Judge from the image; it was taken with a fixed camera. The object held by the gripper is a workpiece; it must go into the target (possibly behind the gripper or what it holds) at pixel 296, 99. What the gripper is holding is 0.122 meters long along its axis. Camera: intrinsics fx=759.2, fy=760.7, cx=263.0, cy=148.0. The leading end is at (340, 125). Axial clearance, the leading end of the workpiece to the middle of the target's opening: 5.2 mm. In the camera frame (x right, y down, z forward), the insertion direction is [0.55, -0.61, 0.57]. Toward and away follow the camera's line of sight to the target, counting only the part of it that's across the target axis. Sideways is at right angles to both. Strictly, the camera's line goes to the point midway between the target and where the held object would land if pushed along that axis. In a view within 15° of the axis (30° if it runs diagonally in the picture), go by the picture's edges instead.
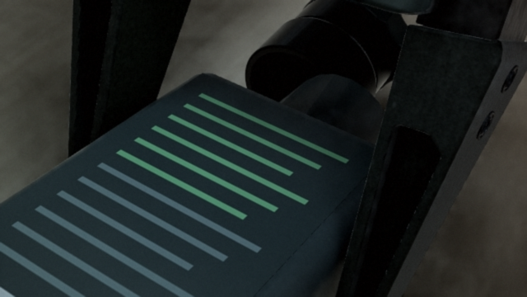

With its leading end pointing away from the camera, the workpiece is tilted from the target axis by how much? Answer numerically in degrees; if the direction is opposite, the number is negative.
8
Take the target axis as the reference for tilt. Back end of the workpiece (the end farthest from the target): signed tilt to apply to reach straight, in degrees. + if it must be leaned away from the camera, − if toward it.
8°
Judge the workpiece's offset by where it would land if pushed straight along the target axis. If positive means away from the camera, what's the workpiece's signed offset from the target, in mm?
-10.3 mm
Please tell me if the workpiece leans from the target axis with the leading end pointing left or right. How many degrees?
right, 6°
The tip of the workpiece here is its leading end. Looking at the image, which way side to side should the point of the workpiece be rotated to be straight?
Left
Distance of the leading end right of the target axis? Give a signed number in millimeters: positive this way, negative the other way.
14.2
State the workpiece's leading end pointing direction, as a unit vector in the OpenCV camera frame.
[0.56, -0.47, 0.68]
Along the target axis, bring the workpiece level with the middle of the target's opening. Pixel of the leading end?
(349, 114)
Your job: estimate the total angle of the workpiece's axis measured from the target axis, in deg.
10°
